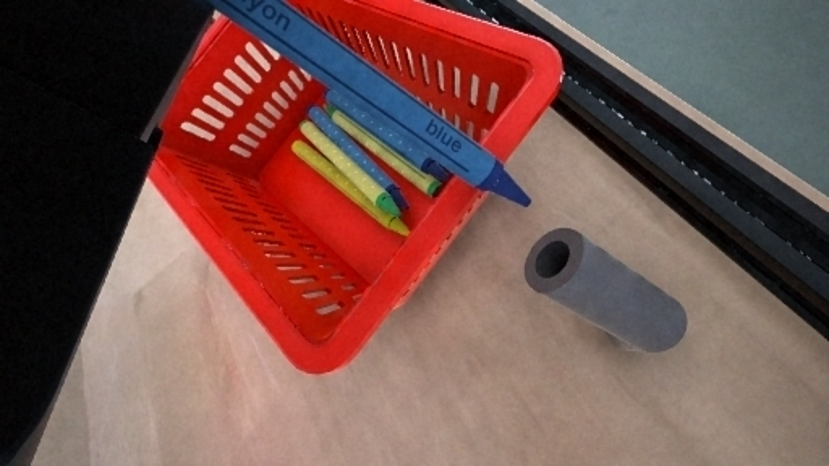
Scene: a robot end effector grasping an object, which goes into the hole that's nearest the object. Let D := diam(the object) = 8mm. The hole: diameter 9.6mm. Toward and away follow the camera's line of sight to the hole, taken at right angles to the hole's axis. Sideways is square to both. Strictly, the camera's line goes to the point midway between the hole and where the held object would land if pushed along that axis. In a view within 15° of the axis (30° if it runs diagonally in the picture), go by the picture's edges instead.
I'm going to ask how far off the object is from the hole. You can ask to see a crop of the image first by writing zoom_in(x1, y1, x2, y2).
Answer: zoom_in(410, 140, 600, 330)
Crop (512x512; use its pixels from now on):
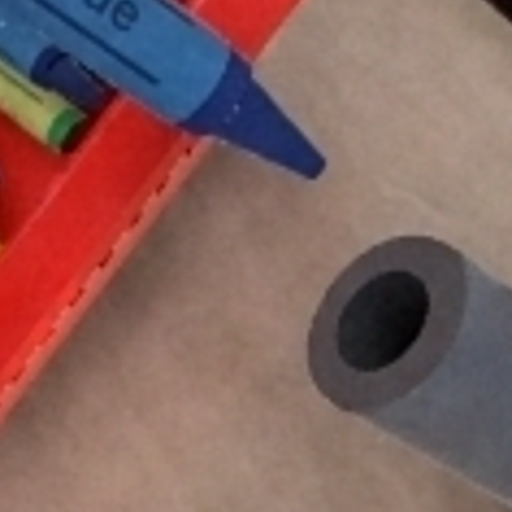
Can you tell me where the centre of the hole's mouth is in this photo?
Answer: [380, 320]
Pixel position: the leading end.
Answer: [320, 170]
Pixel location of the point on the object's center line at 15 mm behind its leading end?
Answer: [187, 75]
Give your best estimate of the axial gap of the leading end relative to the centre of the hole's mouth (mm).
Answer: 10
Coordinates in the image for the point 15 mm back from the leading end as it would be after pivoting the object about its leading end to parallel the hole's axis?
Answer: [188, 79]
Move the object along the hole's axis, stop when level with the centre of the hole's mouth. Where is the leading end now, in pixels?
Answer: [399, 225]
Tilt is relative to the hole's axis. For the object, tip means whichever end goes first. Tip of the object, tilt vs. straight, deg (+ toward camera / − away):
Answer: 3°
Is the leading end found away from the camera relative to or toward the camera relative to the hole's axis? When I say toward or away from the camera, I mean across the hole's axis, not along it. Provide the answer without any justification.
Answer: away
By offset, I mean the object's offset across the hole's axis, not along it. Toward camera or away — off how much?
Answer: 5 mm away from the camera.
